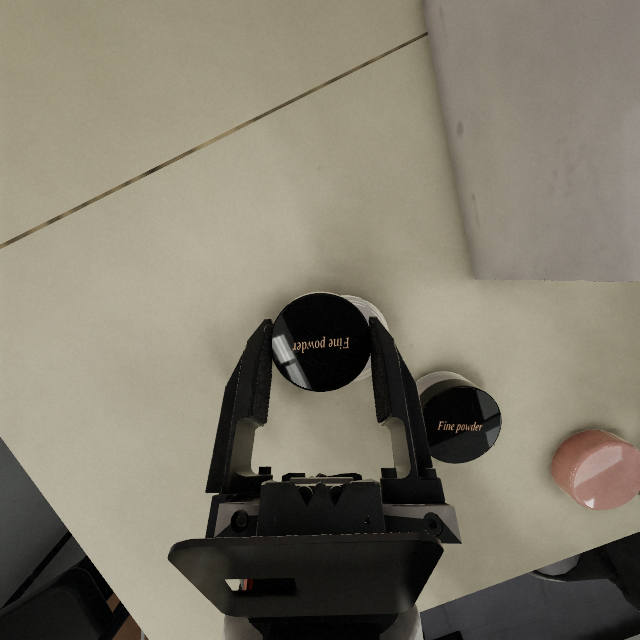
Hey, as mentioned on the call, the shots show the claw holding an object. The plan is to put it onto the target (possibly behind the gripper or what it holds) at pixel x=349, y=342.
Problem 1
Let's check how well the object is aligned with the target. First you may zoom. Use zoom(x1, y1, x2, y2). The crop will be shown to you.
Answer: zoom(170, 180, 450, 460)
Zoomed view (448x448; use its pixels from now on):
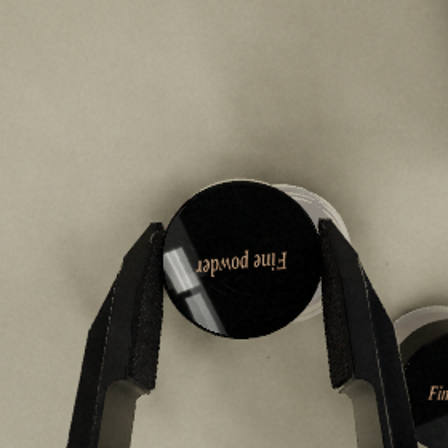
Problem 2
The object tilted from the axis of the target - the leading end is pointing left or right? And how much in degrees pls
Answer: 0°
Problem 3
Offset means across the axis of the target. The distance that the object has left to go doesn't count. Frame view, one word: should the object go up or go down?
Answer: down
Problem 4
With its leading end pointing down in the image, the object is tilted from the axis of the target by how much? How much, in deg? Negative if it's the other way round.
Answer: 0
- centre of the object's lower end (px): [240, 254]
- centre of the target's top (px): [286, 260]
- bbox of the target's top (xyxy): [220, 194, 352, 322]
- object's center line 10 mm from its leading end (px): [241, 261]
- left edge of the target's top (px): [219, 260]
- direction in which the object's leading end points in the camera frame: [-0.01, -0.16, 0.99]
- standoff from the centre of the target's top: 5.8 mm
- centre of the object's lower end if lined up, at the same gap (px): [288, 264]
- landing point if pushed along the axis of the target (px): [240, 250]
